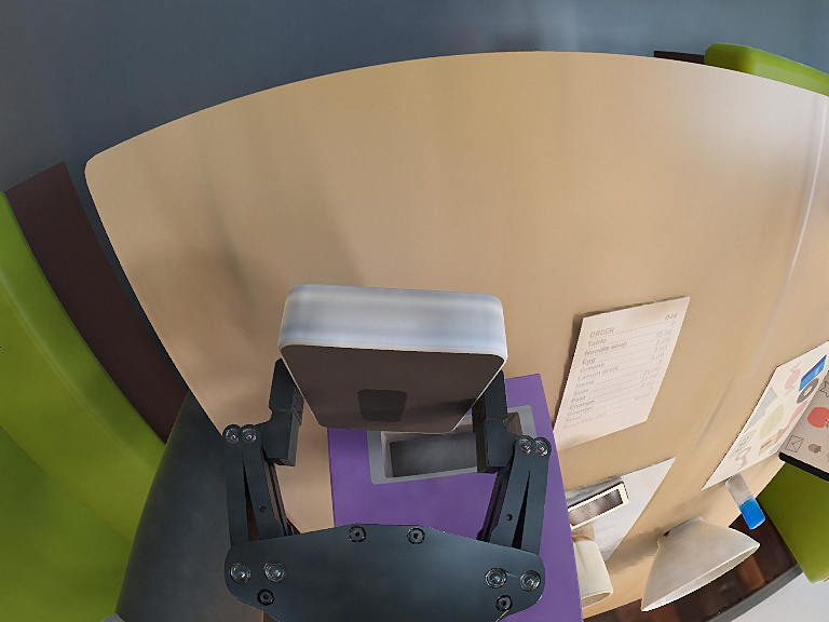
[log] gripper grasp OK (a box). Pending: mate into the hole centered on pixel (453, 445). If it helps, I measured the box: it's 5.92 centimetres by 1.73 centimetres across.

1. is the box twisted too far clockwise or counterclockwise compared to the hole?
clockwise

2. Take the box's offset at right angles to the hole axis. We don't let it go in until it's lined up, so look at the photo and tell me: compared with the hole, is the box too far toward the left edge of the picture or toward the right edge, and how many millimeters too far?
Toward the left edge, 29.9 mm

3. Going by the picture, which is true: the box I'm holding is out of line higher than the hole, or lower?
higher

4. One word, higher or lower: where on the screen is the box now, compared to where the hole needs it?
higher

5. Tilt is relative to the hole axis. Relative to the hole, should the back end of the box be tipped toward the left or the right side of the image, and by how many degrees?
Toward the left side, 8 degrees

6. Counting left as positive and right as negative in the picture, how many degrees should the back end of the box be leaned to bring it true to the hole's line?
8°

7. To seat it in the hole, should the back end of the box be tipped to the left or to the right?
left

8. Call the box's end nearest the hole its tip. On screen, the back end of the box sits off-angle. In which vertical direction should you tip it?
Down

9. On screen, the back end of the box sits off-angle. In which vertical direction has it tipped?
Up
